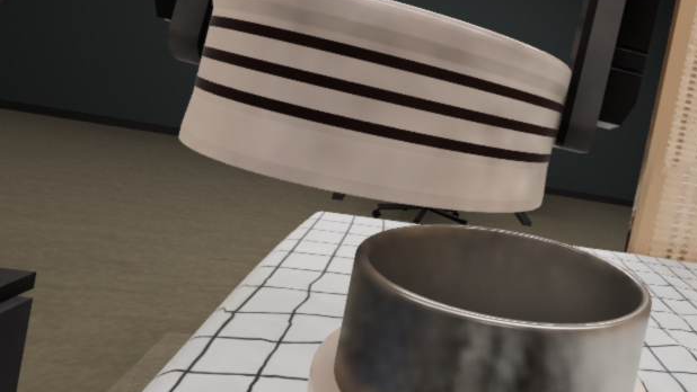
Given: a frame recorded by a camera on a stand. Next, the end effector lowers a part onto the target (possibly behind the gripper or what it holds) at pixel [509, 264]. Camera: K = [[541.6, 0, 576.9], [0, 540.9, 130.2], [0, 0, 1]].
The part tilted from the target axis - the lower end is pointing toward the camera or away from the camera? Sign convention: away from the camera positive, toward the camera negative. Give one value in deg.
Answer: -1

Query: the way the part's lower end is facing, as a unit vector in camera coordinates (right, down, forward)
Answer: [-0.23, 0.97, 0.00]

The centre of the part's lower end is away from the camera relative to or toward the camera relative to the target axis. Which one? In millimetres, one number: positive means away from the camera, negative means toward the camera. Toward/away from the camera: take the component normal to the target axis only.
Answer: 6

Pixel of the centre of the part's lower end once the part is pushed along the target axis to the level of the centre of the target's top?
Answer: x=367, y=234

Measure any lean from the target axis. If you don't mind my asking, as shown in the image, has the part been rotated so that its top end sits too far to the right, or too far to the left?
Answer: Its top end sits 2° too far to the right.

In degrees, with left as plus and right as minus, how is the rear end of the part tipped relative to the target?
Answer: -2°

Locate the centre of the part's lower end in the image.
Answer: x=380, y=166

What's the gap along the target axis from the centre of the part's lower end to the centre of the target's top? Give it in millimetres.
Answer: 13 mm

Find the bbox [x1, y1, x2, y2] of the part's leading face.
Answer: [179, 128, 540, 212]

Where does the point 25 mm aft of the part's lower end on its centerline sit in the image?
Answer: x=410, y=39

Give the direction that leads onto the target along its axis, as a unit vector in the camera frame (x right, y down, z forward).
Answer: [-0.20, 0.98, 0.03]
